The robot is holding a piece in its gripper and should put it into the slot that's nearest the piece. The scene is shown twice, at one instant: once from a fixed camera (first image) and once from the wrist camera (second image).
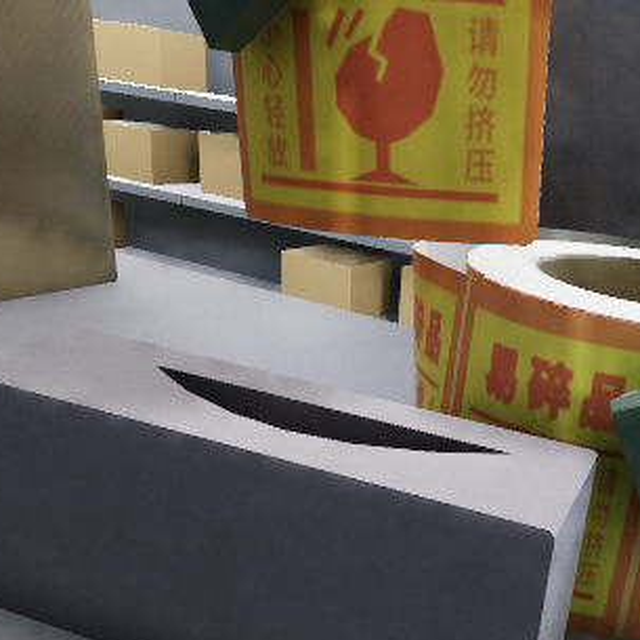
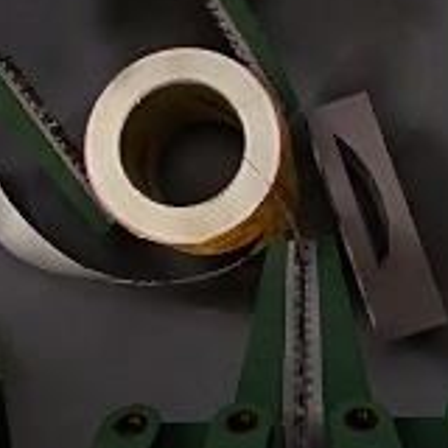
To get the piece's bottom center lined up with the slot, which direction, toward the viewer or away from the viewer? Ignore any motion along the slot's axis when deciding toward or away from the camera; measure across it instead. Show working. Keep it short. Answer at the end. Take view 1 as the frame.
Bottom at [373, 233], slot at [306, 418]
Gap along the axis ≈ 19.4 mm
Pushed straight in, it lands at [367, 350]
Its miss has a component of 69.7 px away from the viewer
Scale that way ≈ 2.37 px/mm
Offset = 69.7 / 2.37 = 29.4 mm
=> toward
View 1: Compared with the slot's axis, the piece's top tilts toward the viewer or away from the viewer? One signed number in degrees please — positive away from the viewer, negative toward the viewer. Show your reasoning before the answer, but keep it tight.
If it were straight, the piece would be seen about 80° from end-on
It's seen about 83° from end-on
Its top leans 83 - 80 = 3° away from the viewer, so its bottom points toward the viewer
=> 3
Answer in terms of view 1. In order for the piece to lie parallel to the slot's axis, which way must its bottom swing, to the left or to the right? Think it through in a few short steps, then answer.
Bottom at [373, 233]
30 mm back along its center line: [368, 19]
If it were straight, that would be at [383, 20]
The difference has a component of 14.9 px to the left
At about 7.25 px/mm, that's 14.9 / 7.25 = 2.1 mm
Its top leans asin(2.1 / 30) = 4° that way, so its bottom points to the right
=> left
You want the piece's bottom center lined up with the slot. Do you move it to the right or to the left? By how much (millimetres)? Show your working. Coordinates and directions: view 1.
Bottom at [373, 233], slot at [306, 418]
Gap along the axis ≈ 19.4 mm
Pushed straight in, it lands at [367, 350]
Its miss has a component of 58.0 px to the right
Scale that way ≈ 6.94 px/mm
Offset = 58.0 / 6.94 = 8.4 mm
=> 8.4 mm left
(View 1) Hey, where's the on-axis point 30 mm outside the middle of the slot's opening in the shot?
[309, 177]
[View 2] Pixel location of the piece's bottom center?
[290, 241]
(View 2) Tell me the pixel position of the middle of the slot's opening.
[369, 199]
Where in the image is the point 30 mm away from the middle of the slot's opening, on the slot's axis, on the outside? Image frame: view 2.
[373, 186]
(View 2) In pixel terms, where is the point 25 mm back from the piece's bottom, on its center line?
[287, 242]
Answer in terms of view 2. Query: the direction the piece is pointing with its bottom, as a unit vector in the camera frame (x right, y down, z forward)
[0.07, 0.08, 0.99]
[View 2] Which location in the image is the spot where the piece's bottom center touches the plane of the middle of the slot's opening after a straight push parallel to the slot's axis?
[293, 246]
